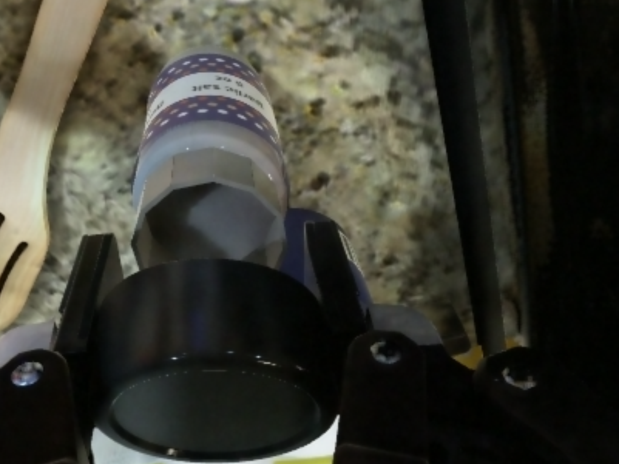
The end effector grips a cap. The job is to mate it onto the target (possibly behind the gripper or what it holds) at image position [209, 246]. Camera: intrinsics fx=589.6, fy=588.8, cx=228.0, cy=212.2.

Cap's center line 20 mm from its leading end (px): (213, 415)
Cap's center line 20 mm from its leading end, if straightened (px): (210, 397)
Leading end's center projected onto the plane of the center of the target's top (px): (209, 239)
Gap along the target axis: 0.031 m

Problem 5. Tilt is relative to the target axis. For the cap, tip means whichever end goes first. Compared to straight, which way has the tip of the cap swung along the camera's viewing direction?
Toward the camera

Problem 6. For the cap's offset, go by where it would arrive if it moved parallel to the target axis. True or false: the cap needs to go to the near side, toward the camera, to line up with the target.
False
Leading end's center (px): (210, 321)
